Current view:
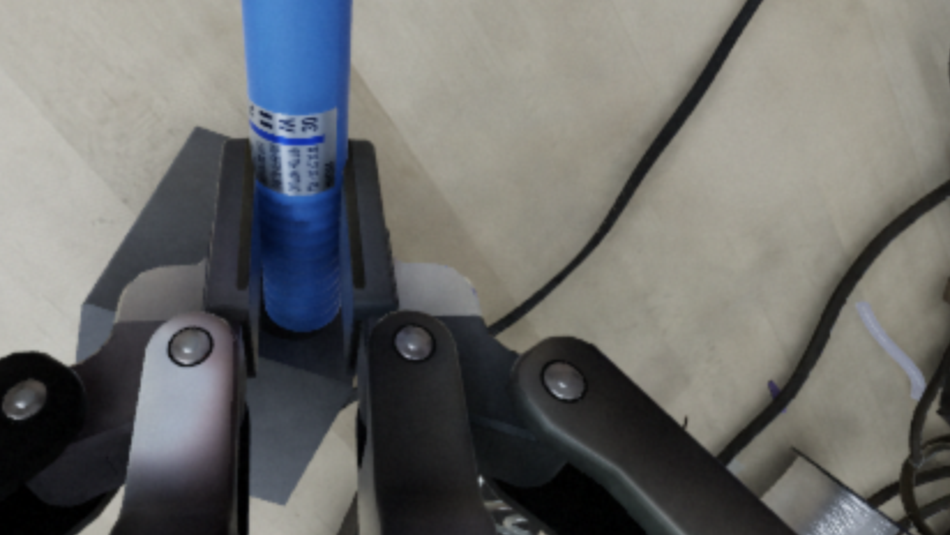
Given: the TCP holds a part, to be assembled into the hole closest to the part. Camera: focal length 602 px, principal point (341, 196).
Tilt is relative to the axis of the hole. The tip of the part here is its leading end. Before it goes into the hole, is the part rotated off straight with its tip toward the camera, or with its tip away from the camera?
It's rotated with its tip away from the camera.
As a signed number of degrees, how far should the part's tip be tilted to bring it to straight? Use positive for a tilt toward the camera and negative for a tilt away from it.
+7°
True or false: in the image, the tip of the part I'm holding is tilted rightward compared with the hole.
True
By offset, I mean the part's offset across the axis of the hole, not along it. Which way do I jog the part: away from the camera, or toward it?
away
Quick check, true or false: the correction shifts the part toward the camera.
False
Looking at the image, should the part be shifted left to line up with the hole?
Yes
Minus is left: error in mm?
3 mm
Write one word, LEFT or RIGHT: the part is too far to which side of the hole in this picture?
RIGHT
